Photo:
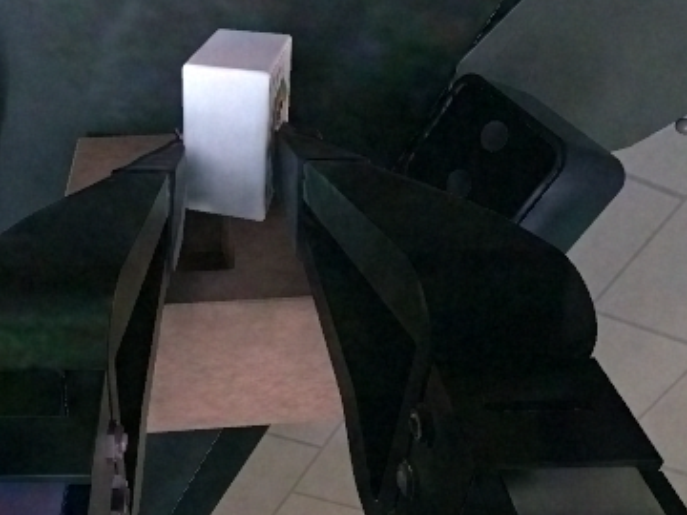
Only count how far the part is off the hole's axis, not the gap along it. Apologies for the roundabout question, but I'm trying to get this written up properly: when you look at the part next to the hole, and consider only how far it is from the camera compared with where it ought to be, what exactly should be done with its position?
Move it closer to the camera
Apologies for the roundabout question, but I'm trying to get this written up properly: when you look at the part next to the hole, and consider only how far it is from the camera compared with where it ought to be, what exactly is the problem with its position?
It's too far from the camera
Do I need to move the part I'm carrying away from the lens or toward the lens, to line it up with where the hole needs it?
I need to move it toward the lens.
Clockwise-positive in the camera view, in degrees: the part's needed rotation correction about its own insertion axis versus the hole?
-20.8°
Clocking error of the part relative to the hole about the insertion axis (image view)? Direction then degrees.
CW 20.8 deg
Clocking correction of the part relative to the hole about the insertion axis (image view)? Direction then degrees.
CCW 20.8 deg
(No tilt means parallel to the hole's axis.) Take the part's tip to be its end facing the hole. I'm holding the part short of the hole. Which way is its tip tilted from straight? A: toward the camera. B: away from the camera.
A
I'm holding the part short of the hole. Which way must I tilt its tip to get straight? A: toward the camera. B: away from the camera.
B
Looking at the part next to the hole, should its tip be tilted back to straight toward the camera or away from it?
Its tip should be tilted back away from the camera.
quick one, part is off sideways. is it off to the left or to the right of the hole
to the right
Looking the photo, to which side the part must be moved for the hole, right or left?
Left
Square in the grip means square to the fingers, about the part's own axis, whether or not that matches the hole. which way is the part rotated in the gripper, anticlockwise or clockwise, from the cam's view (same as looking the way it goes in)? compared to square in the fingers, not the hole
clockwise
